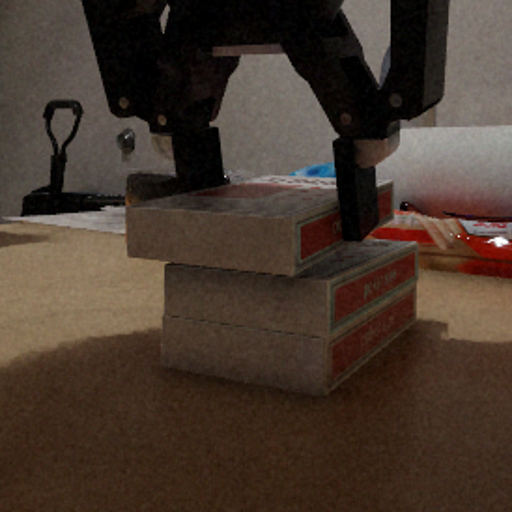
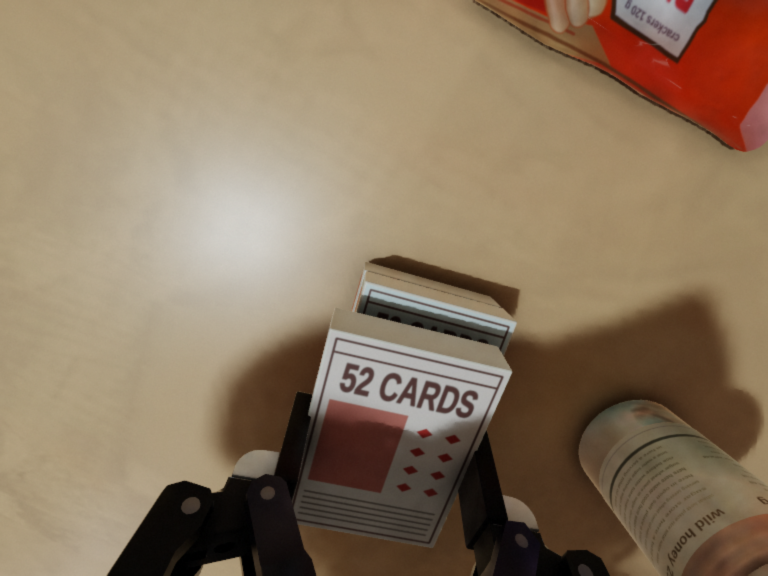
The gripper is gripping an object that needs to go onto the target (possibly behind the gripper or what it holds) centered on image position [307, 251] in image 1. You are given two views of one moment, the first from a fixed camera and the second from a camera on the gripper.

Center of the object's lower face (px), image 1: (278, 236)
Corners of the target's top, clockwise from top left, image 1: (161, 263), (294, 233), (419, 241), (328, 280)
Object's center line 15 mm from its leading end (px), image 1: (277, 199)
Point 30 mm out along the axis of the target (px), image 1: (308, 176)
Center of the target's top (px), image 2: (410, 398)
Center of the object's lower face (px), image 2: (386, 420)
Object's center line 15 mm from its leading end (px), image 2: (387, 446)
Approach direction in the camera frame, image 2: [-0.03, -0.26, 0.96]
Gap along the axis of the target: 6.5 mm
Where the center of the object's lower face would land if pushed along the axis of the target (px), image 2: (386, 411)
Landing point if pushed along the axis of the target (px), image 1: (278, 253)
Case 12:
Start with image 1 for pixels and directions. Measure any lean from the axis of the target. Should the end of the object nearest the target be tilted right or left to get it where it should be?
left
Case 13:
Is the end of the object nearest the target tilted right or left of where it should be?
right
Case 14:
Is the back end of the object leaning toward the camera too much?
Yes
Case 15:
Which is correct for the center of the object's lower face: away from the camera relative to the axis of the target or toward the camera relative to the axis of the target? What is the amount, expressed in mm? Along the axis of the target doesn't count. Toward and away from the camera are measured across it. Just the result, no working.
Toward, 3.5 mm
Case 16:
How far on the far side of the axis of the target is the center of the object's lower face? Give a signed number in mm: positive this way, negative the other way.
-3.5
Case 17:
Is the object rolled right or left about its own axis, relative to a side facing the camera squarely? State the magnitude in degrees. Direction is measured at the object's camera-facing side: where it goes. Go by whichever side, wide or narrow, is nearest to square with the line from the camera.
Left, 31.7°
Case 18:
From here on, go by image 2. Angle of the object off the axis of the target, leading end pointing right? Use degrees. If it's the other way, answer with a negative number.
1.1
